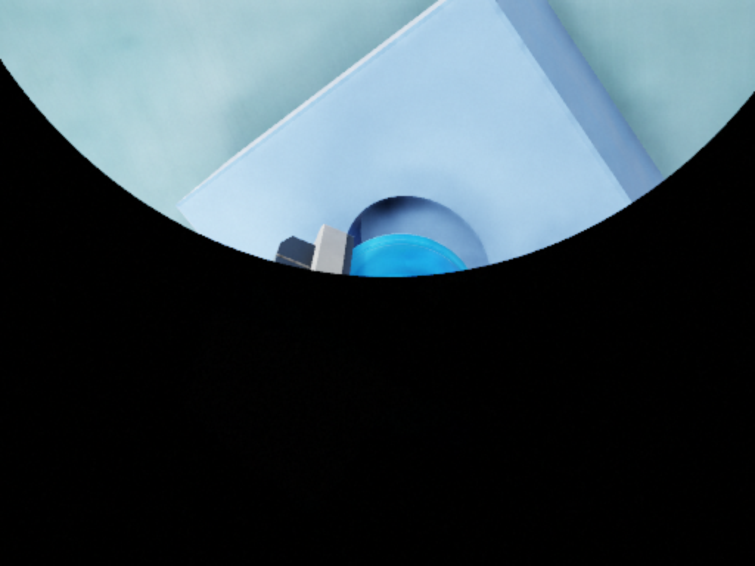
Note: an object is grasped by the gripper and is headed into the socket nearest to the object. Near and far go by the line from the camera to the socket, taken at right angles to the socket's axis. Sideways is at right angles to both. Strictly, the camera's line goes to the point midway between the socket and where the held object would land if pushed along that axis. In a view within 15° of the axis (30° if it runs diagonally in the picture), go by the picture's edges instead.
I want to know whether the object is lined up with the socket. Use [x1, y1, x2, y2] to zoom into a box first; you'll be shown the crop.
[320, 100, 630, 410]
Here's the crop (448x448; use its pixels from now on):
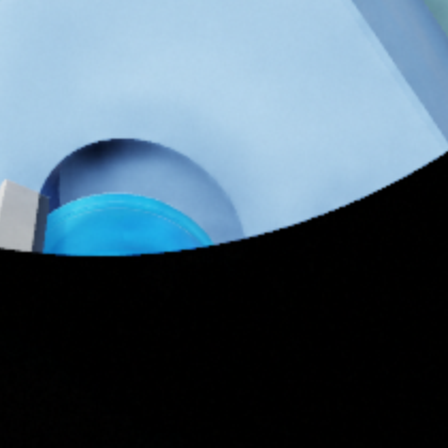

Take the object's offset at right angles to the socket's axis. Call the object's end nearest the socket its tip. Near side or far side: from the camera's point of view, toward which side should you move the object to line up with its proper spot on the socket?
Near side

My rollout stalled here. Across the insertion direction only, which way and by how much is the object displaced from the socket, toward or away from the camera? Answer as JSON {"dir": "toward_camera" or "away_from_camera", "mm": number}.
{"dir": "away_from_camera", "mm": 2.7}

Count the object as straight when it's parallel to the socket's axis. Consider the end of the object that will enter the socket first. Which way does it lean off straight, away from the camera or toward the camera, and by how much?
Away from the camera, 11°

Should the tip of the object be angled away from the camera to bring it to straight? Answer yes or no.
no

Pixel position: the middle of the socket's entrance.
(138, 239)

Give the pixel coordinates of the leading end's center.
(117, 290)

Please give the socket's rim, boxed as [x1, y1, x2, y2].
[35, 138, 245, 332]

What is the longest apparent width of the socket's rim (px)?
220

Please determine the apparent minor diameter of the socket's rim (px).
181

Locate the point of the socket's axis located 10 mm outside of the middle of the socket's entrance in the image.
(118, 272)

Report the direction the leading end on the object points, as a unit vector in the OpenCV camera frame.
[0.02, -0.48, 0.88]

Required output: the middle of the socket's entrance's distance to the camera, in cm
19.3 cm

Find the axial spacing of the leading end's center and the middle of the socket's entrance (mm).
10.4
